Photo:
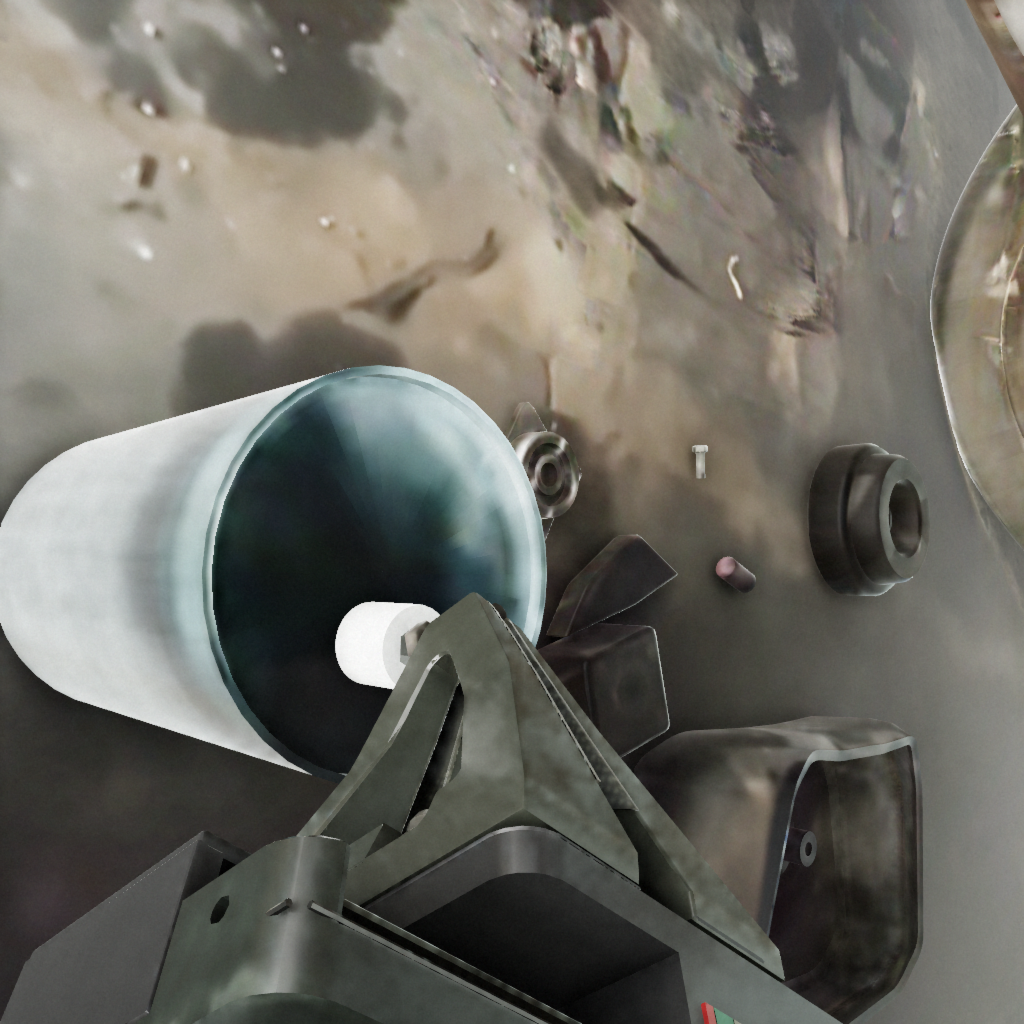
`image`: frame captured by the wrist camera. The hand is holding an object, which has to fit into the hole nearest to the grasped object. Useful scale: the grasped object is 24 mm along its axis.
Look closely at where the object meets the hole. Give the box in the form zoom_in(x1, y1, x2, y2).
zoom_in(350, 600, 460, 710)
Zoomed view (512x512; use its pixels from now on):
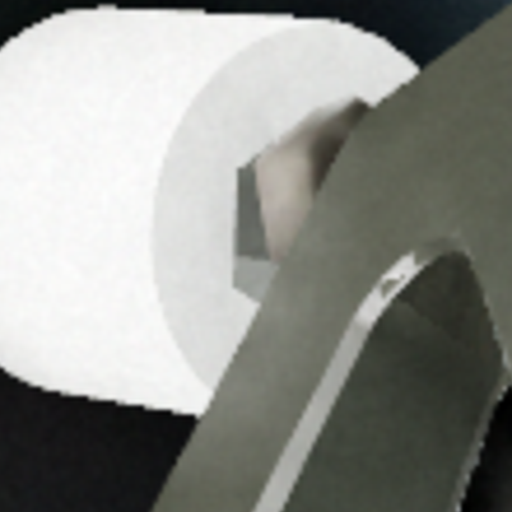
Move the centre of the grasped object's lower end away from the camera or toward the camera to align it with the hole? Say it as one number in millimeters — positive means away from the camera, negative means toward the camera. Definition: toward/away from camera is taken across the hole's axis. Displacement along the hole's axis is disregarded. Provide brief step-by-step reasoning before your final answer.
Leading end at (323, 211), hole at (314, 223)
Gap along the axis ≈ 3.2 mm
Pushed straight in, it lands at (280, 207)
Its miss has a component of 35.4 px toward the camera
Scale that way ≈ 17.3 px/mm
Offset = 35.4 / 17.3 = 2.0 mm
=> 2.0
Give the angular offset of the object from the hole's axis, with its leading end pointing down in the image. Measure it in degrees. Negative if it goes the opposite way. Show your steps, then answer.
Leading end at (323, 211)
10 mm back along its center line: (465, 155)
If it were straight, that would be at (464, 226)
The difference has a component of 71.3 px up in the image
At about 23.2 px/mm, that's 71.3 / 23.2 = 3.1 mm
Its back end leans asin(3.1 / 10) = 18° that way, so its leading end points down in the image
=> 18
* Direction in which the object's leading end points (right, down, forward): [-0.69, 0.34, 0.64]
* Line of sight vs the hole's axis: 38°
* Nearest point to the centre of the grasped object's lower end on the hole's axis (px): (356, 228)
